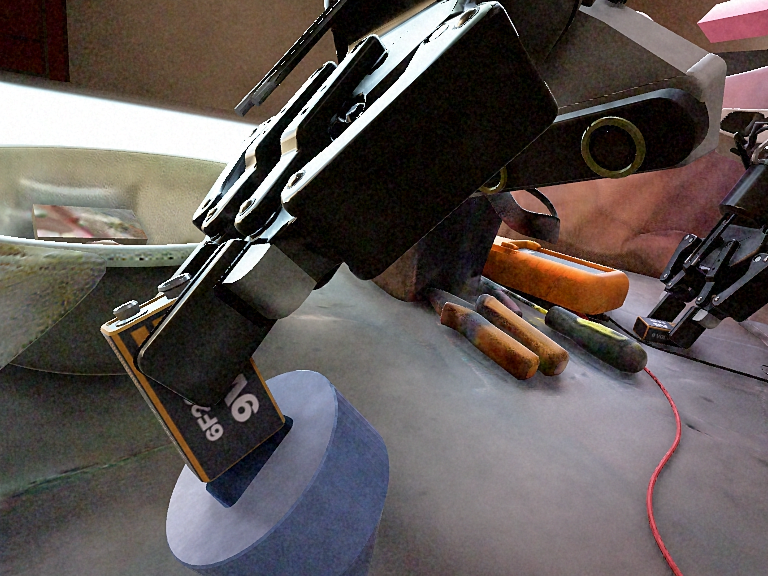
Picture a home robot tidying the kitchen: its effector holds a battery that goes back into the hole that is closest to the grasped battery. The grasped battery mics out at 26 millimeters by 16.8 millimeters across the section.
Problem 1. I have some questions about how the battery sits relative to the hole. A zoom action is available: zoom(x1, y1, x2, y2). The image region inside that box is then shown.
zoom(0, 136, 440, 576)
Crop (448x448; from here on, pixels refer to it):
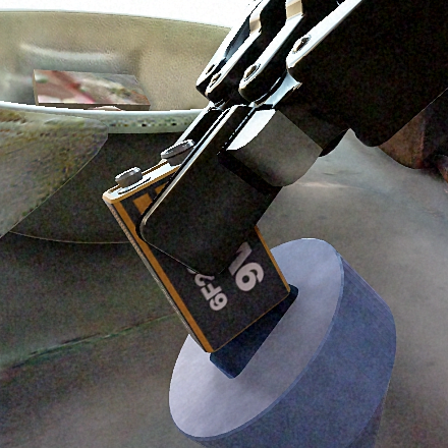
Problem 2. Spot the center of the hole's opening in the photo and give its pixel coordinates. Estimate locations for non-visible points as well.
(254, 323)
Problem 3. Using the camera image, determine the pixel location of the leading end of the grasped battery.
(242, 313)
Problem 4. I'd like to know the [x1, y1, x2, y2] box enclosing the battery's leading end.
[189, 277, 295, 358]
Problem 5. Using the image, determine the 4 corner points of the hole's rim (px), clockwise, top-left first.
(271, 275), (302, 290), (233, 382), (206, 357)
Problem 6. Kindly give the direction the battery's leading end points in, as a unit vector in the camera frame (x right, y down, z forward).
[0.36, 0.88, 0.32]
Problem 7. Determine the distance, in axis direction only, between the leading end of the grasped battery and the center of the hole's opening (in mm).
5.2 mm
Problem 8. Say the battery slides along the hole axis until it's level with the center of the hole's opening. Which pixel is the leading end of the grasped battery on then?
(255, 323)
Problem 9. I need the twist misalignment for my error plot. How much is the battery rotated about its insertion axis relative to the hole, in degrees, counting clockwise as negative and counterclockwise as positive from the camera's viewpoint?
-2°
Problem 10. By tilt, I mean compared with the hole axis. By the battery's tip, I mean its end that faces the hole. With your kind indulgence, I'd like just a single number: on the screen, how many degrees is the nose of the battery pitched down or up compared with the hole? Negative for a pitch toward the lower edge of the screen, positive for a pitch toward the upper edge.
-17°
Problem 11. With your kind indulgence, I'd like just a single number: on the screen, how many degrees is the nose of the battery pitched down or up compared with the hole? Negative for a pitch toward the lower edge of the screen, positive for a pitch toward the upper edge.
-17°
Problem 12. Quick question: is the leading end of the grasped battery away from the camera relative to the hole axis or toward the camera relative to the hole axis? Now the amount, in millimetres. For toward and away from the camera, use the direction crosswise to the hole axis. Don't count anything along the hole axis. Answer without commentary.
Toward, 0.5 mm
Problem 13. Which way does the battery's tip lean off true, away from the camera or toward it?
Toward
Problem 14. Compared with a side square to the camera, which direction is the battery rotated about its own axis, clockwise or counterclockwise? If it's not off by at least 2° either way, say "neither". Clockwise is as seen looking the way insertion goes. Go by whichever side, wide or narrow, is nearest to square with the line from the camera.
Counterclockwise
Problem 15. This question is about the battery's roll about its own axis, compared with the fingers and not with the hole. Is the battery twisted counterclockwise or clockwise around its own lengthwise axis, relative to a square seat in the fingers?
Counterclockwise
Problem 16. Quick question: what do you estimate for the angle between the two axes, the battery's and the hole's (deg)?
17°
